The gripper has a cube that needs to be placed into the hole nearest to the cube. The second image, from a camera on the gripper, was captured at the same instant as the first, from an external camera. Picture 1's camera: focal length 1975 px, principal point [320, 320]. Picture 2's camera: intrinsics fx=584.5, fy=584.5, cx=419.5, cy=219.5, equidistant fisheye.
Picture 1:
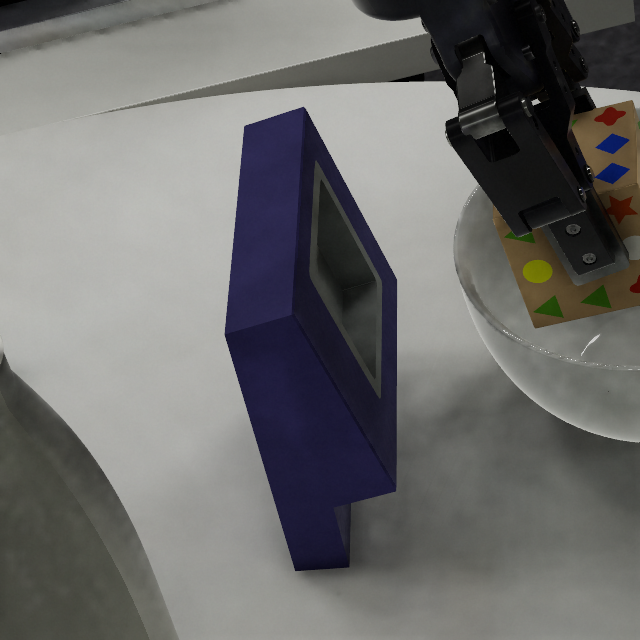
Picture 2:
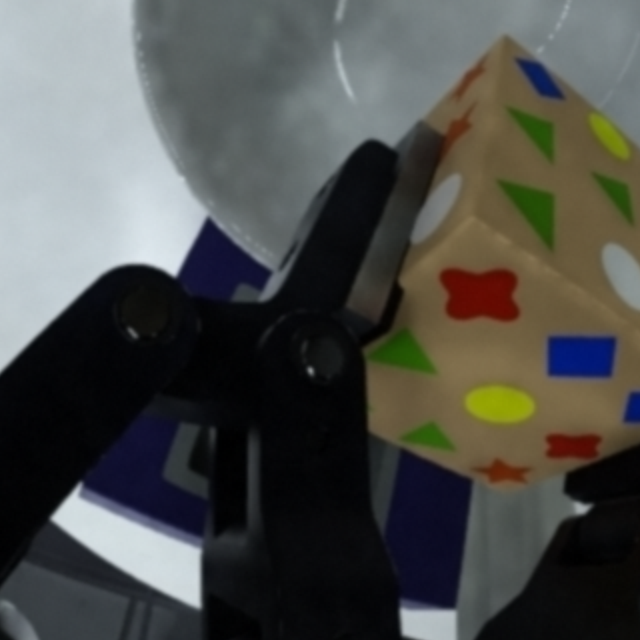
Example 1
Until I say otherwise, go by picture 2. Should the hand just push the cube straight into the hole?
Not yet. Tilt the cube's back end 3° down in the image, pivoting on its leading end. Twist it 4° counterclockwise, as seen from its back end. Then guide it straight in.
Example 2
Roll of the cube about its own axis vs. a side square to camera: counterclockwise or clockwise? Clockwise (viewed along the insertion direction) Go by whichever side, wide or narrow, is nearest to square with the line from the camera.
Counterclockwise
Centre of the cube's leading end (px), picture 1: [511, 231]
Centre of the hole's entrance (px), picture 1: [347, 279]
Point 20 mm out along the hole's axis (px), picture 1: [396, 264]
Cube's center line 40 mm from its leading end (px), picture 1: [616, 206]
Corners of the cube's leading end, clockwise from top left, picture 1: [490, 133], [530, 242], [532, 330], [491, 219]
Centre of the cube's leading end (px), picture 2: [425, 340]
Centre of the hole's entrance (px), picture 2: [304, 418]
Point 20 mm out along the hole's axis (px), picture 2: [331, 400]
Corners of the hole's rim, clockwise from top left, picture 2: [248, 301], [400, 374], [367, 536], [184, 469]
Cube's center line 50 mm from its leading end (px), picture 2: [596, 209]
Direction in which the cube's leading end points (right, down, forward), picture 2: [-0.56, 0.55, 0.62]
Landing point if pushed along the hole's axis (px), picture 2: [305, 419]
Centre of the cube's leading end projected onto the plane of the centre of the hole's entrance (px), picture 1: [347, 280]
